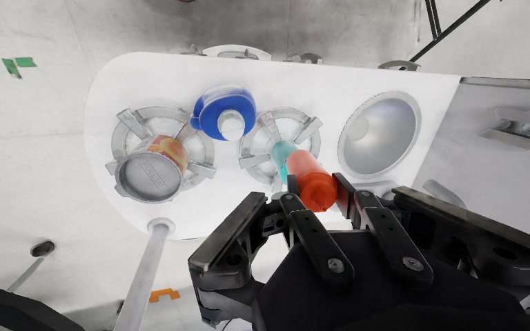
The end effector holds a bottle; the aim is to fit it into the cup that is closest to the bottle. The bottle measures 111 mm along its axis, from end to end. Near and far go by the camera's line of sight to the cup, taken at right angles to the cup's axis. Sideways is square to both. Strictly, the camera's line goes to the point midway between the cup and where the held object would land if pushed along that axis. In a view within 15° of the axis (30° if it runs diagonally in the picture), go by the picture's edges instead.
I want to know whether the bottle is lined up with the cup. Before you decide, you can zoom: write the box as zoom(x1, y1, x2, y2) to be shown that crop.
zoom(240, 100, 400, 260)
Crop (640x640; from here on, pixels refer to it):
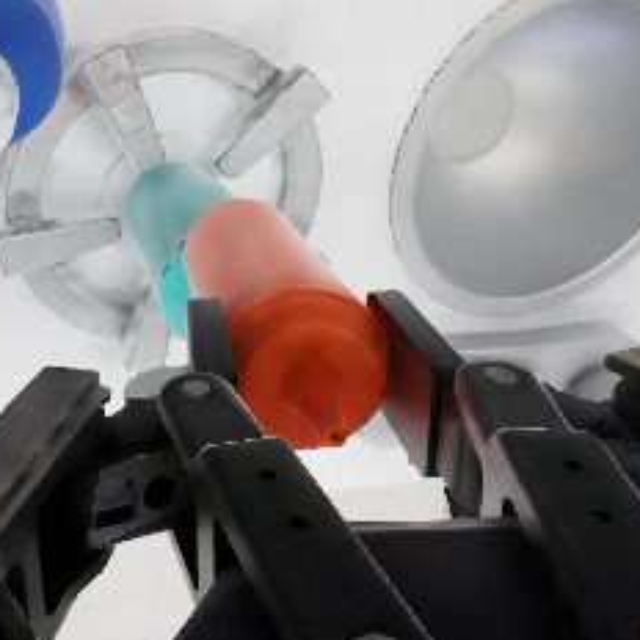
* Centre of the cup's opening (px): [230, 285]
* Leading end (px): [240, 254]
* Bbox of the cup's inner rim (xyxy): [161, 221, 296, 345]
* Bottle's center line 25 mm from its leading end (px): [254, 279]
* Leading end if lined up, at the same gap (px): [239, 297]
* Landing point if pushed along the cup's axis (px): [231, 243]
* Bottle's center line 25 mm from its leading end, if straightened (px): [273, 294]
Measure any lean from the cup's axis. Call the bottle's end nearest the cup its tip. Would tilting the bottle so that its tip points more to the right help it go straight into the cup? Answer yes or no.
no
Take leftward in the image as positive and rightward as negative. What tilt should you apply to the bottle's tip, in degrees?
4°
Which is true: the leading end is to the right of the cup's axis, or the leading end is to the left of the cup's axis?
Right
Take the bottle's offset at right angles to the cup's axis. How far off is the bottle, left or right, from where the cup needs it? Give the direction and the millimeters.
8 mm right
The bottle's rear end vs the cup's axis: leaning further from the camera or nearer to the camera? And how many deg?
17° nearer
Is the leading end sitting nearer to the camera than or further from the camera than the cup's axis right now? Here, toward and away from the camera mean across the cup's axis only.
Nearer
